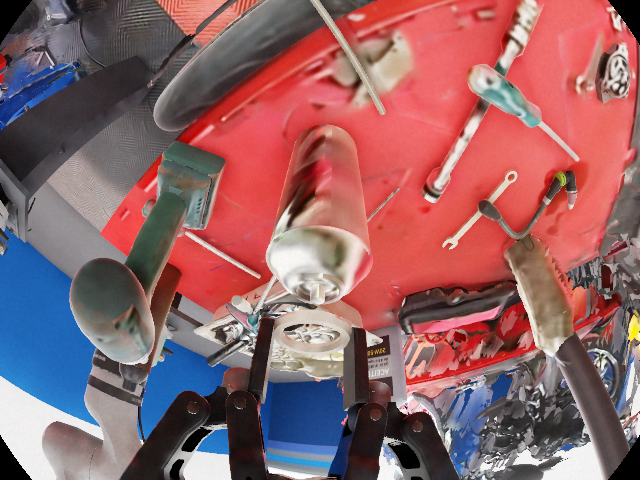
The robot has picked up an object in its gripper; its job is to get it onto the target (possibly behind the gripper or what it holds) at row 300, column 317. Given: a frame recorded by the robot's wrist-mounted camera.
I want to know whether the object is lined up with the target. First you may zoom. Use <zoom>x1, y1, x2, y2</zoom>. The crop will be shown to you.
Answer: <zoom>260, 250, 380, 370</zoom>
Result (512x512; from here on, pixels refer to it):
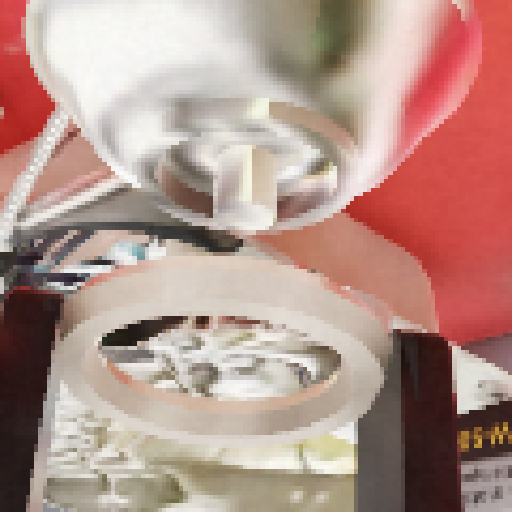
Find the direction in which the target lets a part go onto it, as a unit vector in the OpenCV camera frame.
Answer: [0.04, -0.74, 0.68]
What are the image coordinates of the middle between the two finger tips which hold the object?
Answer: (221, 343)
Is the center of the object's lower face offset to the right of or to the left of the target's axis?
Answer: left
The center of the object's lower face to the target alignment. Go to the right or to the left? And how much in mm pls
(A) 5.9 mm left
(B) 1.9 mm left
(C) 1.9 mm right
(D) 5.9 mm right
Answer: C
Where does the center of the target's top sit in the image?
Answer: (244, 217)
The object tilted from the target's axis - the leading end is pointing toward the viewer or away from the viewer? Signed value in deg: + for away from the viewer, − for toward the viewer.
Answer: 7
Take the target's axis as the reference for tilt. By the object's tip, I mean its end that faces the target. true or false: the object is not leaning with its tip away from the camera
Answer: false
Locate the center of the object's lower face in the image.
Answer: (221, 341)
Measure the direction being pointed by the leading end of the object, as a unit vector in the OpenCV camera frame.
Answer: [0.05, -0.65, 0.76]
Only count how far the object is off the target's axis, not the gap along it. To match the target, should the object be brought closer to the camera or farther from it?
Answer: Farther
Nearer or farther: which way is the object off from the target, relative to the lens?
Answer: Nearer
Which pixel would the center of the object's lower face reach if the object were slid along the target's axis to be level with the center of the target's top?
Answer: (229, 206)
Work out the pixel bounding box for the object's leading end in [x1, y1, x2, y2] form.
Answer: [55, 250, 388, 412]
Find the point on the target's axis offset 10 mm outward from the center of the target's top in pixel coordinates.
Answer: (240, 286)
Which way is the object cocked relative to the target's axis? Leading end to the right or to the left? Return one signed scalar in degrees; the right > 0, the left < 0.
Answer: 1
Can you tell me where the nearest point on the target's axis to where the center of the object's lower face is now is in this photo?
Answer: (237, 350)
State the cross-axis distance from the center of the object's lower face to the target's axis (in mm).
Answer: 3.2 mm
